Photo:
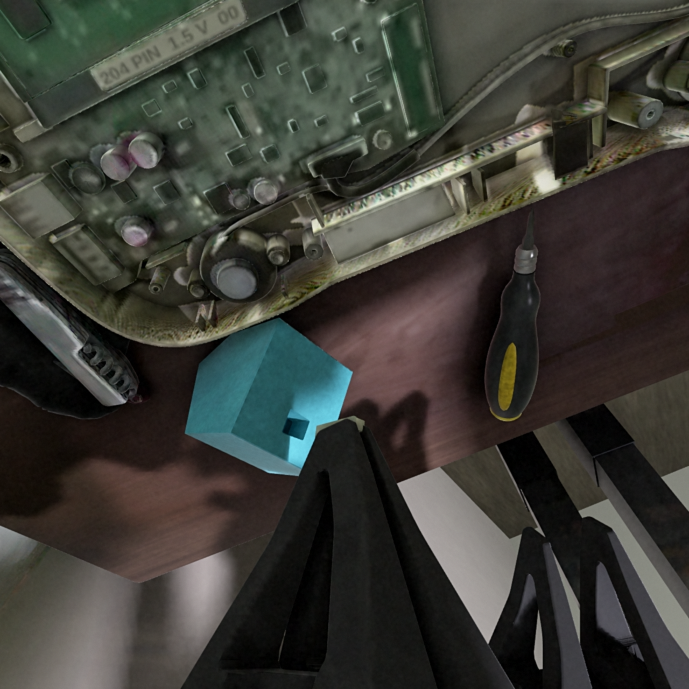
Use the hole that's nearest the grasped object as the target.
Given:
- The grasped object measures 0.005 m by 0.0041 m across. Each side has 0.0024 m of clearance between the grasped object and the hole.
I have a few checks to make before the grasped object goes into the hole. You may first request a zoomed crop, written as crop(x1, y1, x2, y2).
crop(240, 380, 390, 530)
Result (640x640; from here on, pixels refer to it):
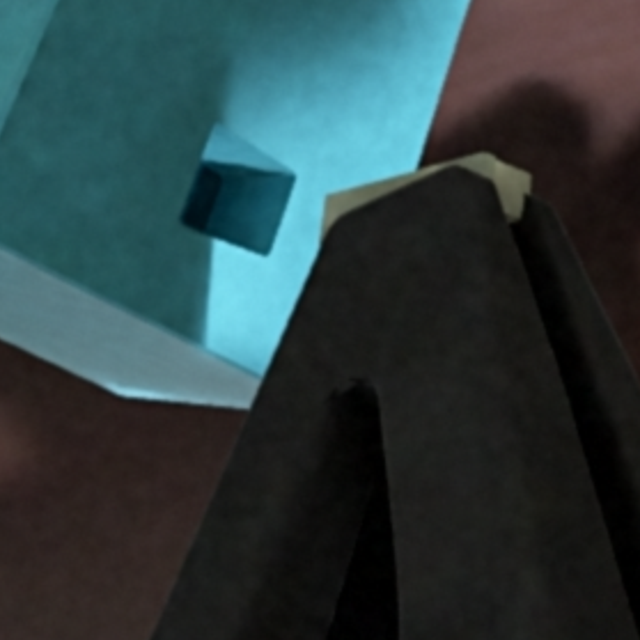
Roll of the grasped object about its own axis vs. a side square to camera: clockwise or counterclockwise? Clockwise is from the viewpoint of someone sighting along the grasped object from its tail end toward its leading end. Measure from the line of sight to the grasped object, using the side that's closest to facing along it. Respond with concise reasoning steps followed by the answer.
Across its leading end, its midline runs from (342, 255) to (348, 203)
Square to the camera, that would run from (351, 256) to (339, 202)
So it's rolled about 26° clockwise
Final answer: Clockwise
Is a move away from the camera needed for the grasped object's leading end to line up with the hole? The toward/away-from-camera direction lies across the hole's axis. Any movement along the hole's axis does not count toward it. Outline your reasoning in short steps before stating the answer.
Leading end at (345, 229), hole at (240, 195)
Gap along the axis ≈ 16.9 mm
Pushed straight in, it lands at (213, 230)
Its miss has a component of 27.1 px towards the camera
Scale that way ≈ 9.72 px/mm
Offset = 27.1 / 9.72 = 2.8 mm
Final answer: Yes
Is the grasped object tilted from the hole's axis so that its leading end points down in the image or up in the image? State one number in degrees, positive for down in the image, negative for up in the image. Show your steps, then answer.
Leading end at (345, 229)
10 mm back along its center line: (433, 208)
If it were straight, that would be at (435, 228)
The difference has a component of 20.3 px up in the image
At about 14.17 px/mm, that's 20.3 / 14.17 = 1.4 mm
Its tail end leans asin(1.4 / 10) = 8° that way, so its leading end points down in the image
Final answer: +8
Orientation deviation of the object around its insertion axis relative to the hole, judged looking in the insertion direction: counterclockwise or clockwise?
counterclockwise
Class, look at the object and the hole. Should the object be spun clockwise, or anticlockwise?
clockwise
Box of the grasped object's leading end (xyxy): [317, 194, 372, 257]
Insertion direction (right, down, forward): [-0.69, 0.16, 0.71]
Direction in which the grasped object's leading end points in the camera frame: [-0.67, 0.30, 0.68]
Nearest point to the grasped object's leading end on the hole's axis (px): (372, 191)
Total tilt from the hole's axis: 8 degrees
